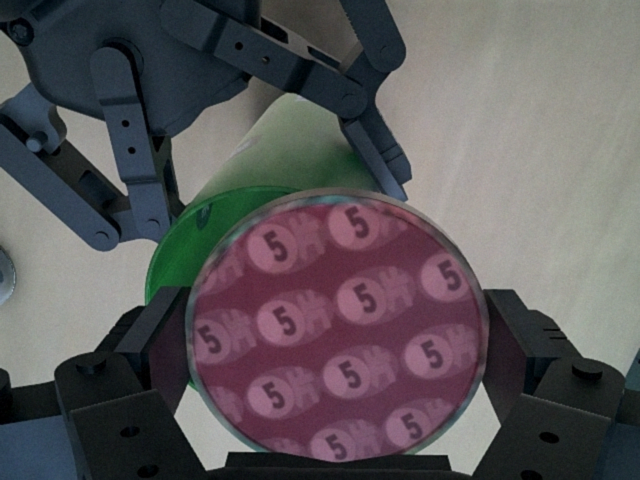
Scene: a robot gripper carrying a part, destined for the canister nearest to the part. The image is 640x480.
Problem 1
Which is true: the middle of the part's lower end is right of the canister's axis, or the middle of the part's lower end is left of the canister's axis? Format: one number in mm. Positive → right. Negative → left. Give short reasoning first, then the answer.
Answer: Leading end at [335, 329], canister at [271, 311]
Gap along the axis ≈ 9.2 mm
Pushed straight on, it lands at [336, 311]
Its miss has a component of 64.3 px right
Scale that way ≈ 3.88 px/mm
Offset = 64.3 / 3.88 = 16.6 mm
=> 16.6

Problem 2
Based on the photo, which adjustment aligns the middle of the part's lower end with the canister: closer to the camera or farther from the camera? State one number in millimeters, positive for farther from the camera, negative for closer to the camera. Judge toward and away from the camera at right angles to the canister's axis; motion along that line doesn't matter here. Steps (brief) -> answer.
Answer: Leading end at [335, 329], canister at [271, 311]
Gap along the axis ≈ 9.2 mm
Pushed straight on, it lands at [336, 311]
Its miss has a component of 7.1 px closer to the camera
Scale that way ≈ 3.46 px/mm
Offset = 7.1 / 3.46 = 2.1 mm
=> 2.1
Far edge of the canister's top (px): [260, 417]
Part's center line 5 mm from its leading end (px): [335, 338]
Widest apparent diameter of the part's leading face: 291 px
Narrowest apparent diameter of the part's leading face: 265 px
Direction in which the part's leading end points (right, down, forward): [0.03, -0.30, 0.95]
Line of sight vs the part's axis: 25 deg
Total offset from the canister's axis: 16.7 mm
